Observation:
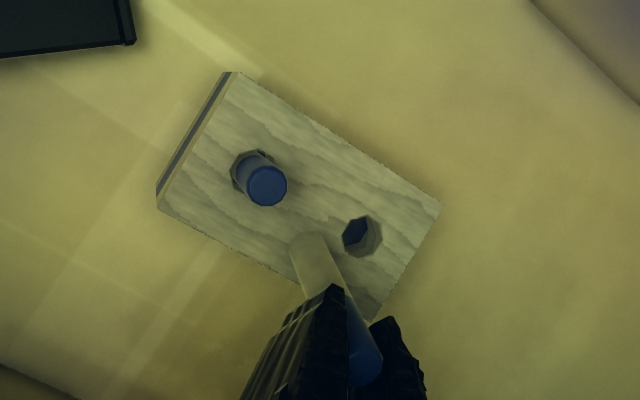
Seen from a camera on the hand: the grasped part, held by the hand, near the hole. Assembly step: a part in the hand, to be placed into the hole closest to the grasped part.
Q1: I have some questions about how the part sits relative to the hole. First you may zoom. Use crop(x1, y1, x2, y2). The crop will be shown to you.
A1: crop(190, 140, 430, 380)
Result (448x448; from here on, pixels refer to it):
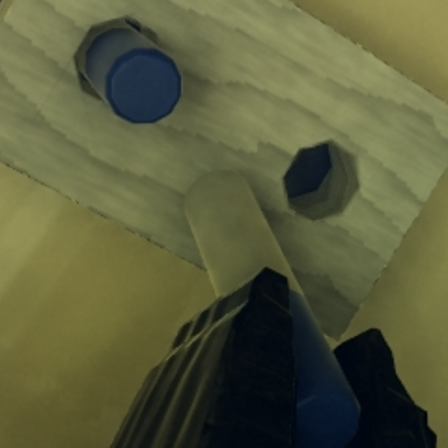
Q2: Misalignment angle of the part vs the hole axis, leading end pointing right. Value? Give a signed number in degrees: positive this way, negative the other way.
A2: 2
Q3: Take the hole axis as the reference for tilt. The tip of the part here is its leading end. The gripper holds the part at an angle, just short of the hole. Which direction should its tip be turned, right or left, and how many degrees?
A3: Left, 2 degrees
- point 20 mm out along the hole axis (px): (380, 227)
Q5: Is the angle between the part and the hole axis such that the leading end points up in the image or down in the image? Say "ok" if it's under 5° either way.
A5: up
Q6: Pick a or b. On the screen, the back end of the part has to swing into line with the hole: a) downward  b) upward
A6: b
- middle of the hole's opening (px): (322, 182)
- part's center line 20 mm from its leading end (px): (255, 286)
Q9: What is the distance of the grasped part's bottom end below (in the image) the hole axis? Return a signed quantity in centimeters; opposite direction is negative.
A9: 0.0
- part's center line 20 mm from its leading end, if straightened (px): (262, 249)
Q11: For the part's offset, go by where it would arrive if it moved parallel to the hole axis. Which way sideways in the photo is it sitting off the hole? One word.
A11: left
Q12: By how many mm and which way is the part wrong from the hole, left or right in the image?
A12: 15 mm left
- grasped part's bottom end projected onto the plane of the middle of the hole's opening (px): (211, 193)
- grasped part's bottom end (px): (217, 199)
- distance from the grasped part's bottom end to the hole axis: 1.5 cm
